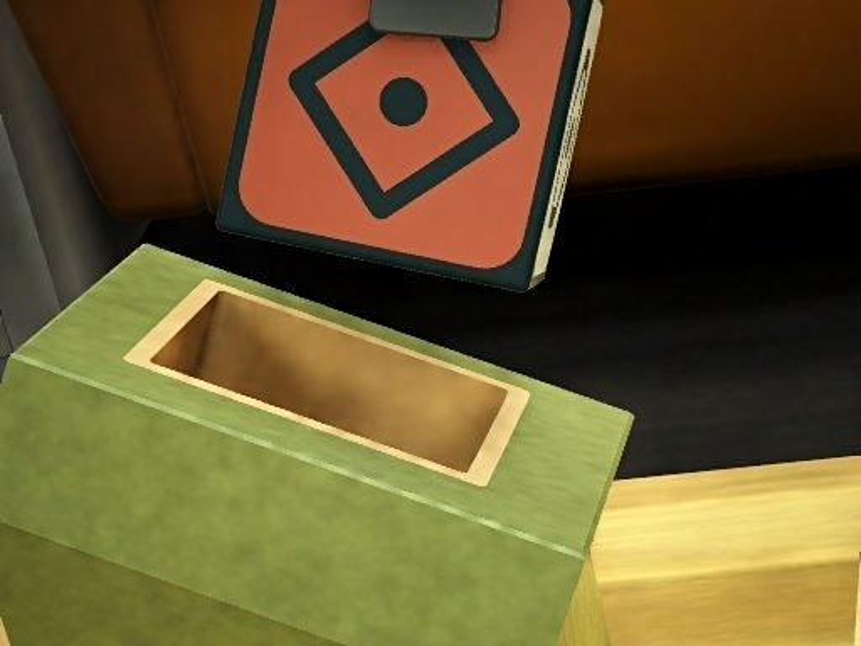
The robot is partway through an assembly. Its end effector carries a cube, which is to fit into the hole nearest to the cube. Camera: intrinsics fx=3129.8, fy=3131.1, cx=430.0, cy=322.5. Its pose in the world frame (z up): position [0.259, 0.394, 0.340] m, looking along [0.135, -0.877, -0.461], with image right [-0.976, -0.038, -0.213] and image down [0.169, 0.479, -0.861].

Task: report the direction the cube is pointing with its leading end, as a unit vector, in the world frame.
[0.37, 0.42, -0.83]
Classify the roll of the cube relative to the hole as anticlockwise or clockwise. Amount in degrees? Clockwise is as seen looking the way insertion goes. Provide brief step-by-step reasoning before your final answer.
Across its leading end, its midline runs from (236, 227) to (536, 288)
Matched to the hole, that would run from (237, 227) to (536, 288)
So it's rolled about 1° anticlockwise
Answer: Anticlockwise, 1°
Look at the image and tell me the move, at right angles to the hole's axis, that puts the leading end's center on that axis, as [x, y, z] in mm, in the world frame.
[1.5, 1.3, 1.2]
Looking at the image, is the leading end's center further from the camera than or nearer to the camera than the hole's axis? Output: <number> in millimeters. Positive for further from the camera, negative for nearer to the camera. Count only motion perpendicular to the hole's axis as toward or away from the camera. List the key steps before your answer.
Leading end at (386, 258), hole at (337, 376)
Gap along the axis ≈ 22.7 mm
Pushed straight in, it lands at (347, 377)
Its miss has a component of 2.4 px further from the camera
Scale that way ≈ 1.62 px/mm
Offset = 2.4 / 1.62 = 1.5 mm
Answer: 1.5
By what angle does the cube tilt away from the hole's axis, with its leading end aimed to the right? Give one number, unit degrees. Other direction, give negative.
7
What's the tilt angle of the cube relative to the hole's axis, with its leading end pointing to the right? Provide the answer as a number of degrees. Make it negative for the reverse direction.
7
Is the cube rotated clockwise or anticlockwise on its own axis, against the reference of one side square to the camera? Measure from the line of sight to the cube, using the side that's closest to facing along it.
Clockwise
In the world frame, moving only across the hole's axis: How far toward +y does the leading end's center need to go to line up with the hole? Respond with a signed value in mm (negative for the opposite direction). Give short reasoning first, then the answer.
Move to the right ≈ -1.8 mm, along [-0.87, 0.09, -0.48]
Move further from the camera ≈ -1.5 mm, along [0.03, -0.97, -0.24]
y: -1.8 × 0.09 + -1.5 × -0.97 = 1.3 mm
Answer: 1.3
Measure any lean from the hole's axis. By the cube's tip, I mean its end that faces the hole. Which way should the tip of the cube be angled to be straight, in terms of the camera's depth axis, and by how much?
Away from the camera, 12°
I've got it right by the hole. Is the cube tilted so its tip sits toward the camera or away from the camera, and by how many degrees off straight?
Tip toward the camera, 12°
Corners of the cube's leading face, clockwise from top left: (212, 229), (258, 225), (544, 283), (528, 294)
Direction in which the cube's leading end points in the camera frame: [-0.20, 0.98, 0.06]
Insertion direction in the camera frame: [-0.30, 0.92, 0.26]
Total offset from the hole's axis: 2.3 mm
